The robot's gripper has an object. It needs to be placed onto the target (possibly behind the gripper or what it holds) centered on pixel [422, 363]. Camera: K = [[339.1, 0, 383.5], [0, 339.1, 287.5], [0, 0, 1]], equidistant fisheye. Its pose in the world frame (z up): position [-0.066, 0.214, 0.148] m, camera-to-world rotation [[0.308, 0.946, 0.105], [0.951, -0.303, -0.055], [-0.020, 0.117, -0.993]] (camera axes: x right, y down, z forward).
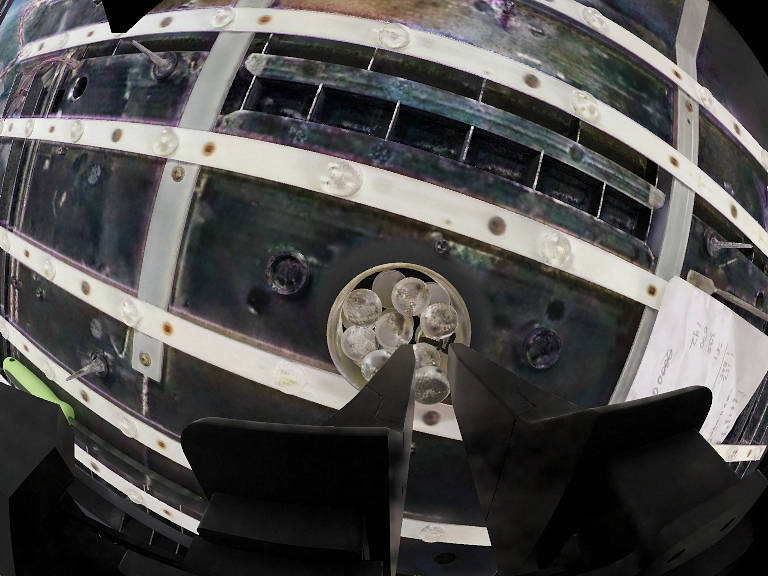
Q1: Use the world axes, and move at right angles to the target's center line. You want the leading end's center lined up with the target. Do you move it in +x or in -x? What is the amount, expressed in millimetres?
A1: 0 mm

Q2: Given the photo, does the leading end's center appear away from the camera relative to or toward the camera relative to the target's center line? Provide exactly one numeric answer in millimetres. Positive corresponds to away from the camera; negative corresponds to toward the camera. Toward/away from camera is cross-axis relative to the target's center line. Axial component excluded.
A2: 0

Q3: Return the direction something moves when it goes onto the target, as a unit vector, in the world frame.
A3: [0.00, 0.00, -1.00]

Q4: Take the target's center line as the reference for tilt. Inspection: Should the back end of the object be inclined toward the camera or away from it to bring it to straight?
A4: The back end should be inclined 10° toward the camera.

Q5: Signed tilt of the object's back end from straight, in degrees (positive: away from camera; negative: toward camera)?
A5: +10°

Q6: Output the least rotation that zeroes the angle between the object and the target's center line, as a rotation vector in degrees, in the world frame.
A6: [-4, -10, 0]

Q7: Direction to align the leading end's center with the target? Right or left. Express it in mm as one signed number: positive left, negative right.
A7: 0

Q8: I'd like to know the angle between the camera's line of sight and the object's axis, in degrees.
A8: 34°

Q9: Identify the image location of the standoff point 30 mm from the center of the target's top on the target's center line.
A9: [430, 393]

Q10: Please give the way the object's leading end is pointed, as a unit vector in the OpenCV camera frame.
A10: [0.03, -0.30, 0.95]

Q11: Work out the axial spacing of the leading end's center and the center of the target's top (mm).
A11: 22 mm

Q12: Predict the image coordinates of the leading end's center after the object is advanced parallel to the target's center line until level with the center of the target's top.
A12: [423, 363]
